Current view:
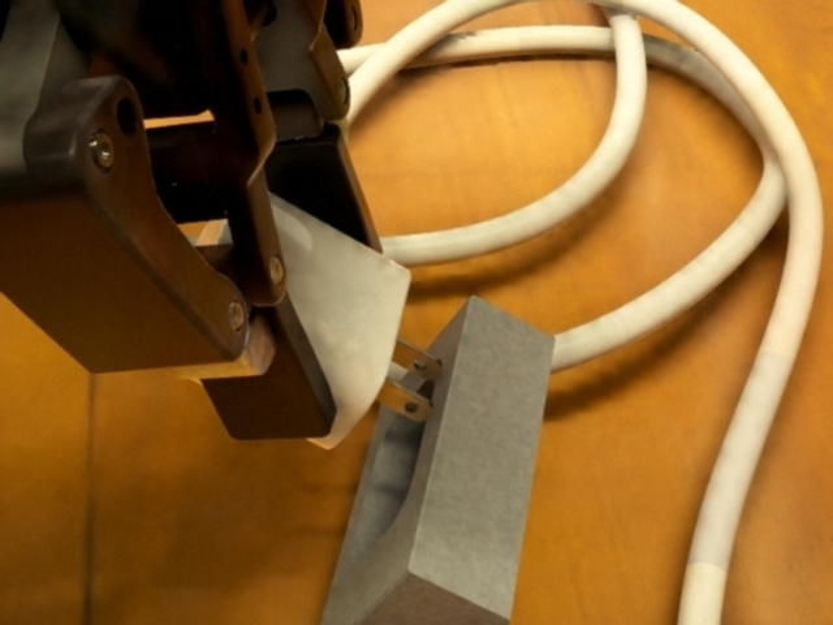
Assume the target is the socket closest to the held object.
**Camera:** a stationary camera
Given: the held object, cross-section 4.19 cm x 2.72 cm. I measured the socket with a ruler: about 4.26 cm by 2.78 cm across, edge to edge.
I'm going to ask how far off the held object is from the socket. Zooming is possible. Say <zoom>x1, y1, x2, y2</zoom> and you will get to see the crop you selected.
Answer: <zoom>120, 105, 640, 625</zoom>
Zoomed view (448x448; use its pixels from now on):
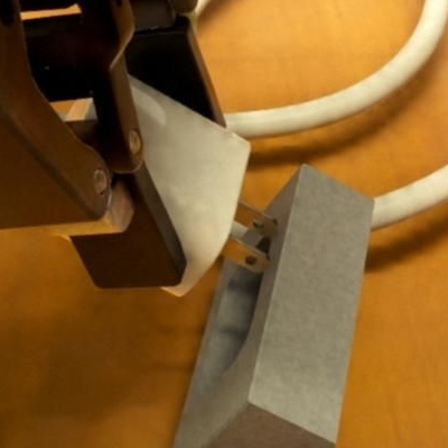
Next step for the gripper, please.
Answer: Swing the held object's back end 2.5° farther from the camera, pivoting on its leading end. Shift the held object 18.3 mm down in the image and 3.6 mm farther from the camera. Then push it straight in.
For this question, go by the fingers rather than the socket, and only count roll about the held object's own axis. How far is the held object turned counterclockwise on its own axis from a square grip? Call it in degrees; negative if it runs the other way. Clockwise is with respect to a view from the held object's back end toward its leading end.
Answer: 1.6
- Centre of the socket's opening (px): (235, 312)
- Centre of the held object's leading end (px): (270, 248)
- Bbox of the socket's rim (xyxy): [199, 235, 270, 393]
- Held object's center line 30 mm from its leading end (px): (166, 191)
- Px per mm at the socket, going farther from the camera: 1.0
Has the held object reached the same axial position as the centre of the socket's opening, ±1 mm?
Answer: Yes
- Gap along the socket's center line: 0.2 mm
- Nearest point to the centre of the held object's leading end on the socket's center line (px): (234, 312)
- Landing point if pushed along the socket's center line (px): (271, 248)
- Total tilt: 2.7°
